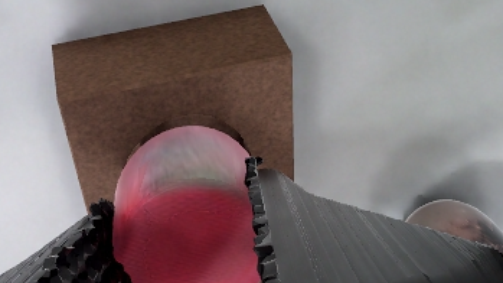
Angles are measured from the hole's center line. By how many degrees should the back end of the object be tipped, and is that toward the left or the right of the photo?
7°, toward the right.
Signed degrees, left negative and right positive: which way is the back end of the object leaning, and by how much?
-7°
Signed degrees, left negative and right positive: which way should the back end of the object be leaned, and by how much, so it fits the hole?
+7°
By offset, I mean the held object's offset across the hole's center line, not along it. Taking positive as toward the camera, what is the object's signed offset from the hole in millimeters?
+9.4 mm
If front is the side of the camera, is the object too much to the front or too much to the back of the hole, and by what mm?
Too much to the front, 9.4 mm.
